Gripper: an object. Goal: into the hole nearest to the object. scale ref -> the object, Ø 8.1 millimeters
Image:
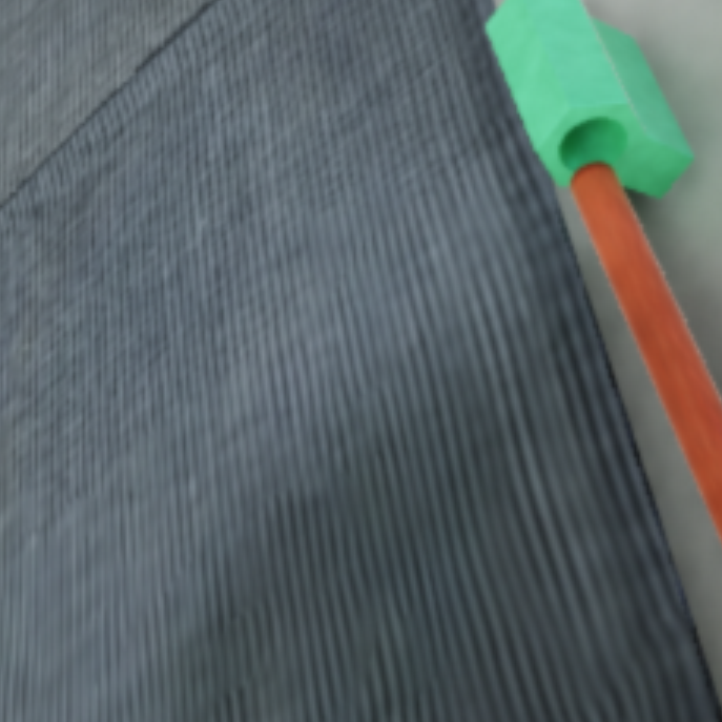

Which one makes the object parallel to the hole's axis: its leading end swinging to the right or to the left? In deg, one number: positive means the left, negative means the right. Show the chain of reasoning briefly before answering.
Leading end at (591, 178)
50 mm back along its center line: (692, 404)
If it were straight, that would be at (689, 404)
The difference has a component of 3.0 px to the right
At about 6.98 px/mm, that's 3.0 / 6.98 = 0.4 mm
Its back end leans asin(0.4 / 50) = 0° that way
=> 0
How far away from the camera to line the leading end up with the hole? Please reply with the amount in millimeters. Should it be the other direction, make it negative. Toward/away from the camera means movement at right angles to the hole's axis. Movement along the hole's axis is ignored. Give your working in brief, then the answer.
Leading end at (591, 178), hole at (593, 145)
Gap along the axis ≈ 1.5 mm
Pushed straight in, it lands at (589, 173)
Its miss has a component of 23.6 px further from the camera
Scale that way ≈ 4.36 px/mm
Offset = 23.6 / 4.36 = 5.4 mm
=> -5.4
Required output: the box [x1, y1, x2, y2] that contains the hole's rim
[558, 117, 627, 173]
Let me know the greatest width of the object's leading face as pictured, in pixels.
49
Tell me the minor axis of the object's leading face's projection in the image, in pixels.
34
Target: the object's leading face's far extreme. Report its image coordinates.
(598, 194)
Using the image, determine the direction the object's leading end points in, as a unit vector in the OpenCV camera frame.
[-0.30, -0.60, 0.74]
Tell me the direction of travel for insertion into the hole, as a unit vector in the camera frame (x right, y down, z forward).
[-0.29, -0.60, 0.75]
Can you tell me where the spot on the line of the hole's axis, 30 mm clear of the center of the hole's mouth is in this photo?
(649, 271)
